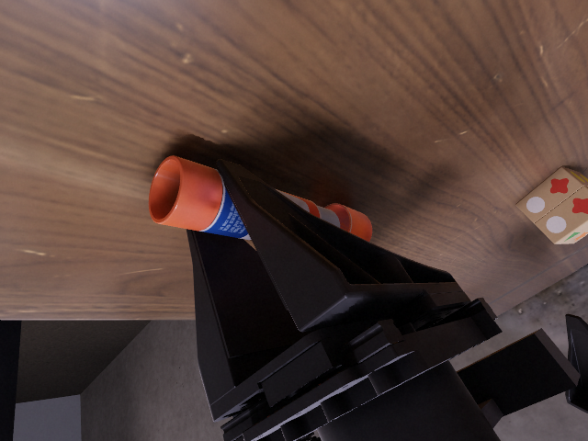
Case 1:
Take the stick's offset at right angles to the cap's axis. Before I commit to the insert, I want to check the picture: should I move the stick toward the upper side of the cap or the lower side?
Move it toward the upper side in the picture.
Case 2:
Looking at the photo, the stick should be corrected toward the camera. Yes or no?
No
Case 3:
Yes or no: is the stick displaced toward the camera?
Yes
